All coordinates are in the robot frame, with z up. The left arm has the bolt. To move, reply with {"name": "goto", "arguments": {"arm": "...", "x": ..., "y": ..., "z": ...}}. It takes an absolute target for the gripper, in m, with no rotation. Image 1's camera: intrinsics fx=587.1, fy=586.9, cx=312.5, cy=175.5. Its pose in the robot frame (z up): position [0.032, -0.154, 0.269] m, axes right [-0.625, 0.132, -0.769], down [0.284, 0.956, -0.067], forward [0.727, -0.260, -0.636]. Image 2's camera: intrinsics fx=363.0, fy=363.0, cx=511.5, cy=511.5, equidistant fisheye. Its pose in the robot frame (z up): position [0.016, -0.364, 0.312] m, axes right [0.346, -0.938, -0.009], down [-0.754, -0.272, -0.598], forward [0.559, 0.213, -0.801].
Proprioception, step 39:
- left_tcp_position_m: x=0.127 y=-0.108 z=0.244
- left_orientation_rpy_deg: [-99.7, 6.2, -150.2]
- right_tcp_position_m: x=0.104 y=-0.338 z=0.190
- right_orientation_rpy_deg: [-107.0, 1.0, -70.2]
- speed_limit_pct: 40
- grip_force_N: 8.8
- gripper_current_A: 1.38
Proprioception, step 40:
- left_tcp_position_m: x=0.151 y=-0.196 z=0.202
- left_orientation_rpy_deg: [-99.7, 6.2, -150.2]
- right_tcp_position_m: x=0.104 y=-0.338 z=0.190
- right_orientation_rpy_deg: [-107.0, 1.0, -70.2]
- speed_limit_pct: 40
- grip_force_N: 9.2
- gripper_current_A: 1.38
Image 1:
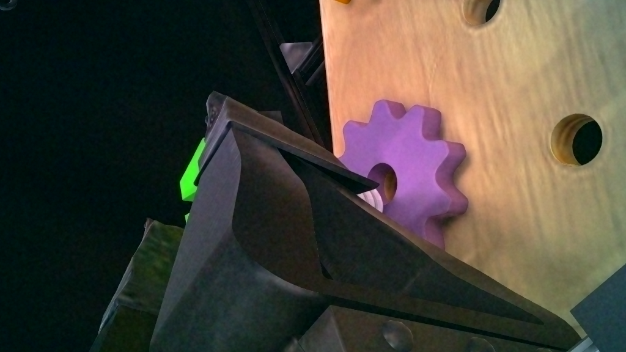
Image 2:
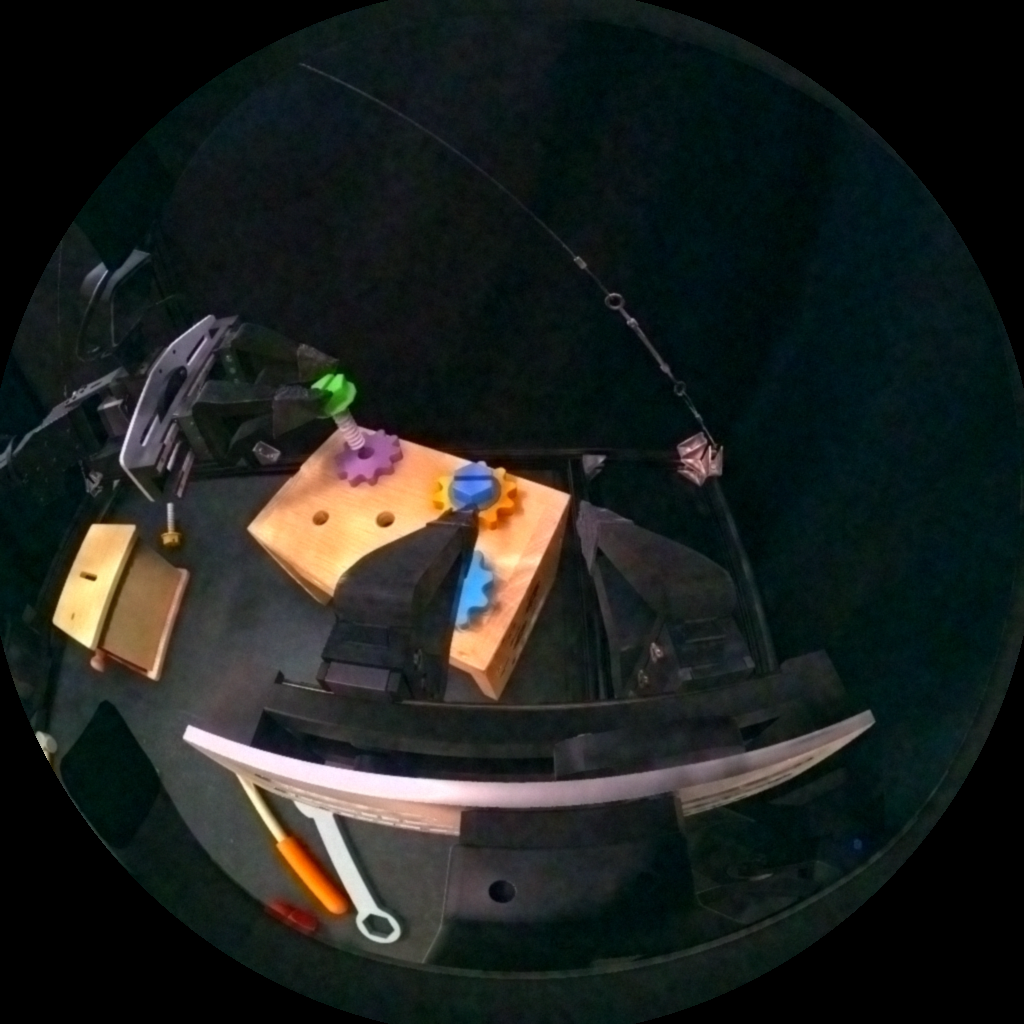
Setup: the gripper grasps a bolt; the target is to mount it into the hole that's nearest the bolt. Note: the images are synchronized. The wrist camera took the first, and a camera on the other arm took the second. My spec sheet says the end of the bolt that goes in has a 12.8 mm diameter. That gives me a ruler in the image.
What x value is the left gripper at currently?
0.151 m
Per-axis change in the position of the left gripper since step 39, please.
x=0.024 y=-0.088 z=-0.042
